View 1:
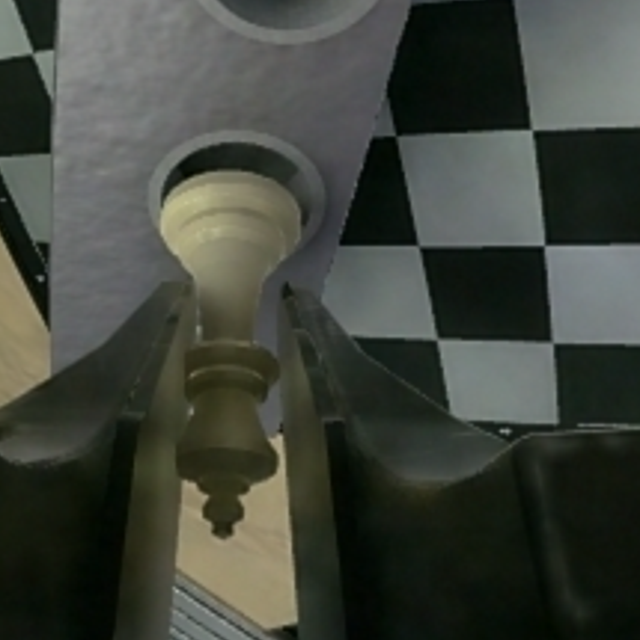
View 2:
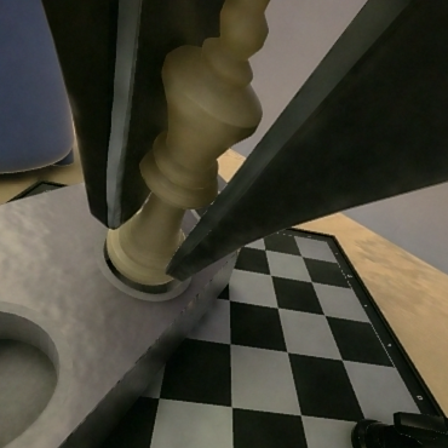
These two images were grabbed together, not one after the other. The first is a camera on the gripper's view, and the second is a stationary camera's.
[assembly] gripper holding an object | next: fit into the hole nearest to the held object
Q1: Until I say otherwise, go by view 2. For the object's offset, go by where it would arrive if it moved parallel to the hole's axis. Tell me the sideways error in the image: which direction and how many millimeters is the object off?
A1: Left, 1.0 mm
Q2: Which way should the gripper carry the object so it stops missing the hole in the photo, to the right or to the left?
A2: It should carry it to the right.
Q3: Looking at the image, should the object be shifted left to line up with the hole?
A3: No
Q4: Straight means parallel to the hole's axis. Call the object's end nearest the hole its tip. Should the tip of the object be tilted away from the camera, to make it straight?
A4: No
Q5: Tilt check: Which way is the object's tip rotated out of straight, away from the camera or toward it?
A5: The tip is rotated 10° away from the camera.
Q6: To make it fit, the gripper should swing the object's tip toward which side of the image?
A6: Left
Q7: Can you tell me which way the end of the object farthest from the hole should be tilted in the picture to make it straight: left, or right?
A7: Right
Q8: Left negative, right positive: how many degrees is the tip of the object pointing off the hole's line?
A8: 2°
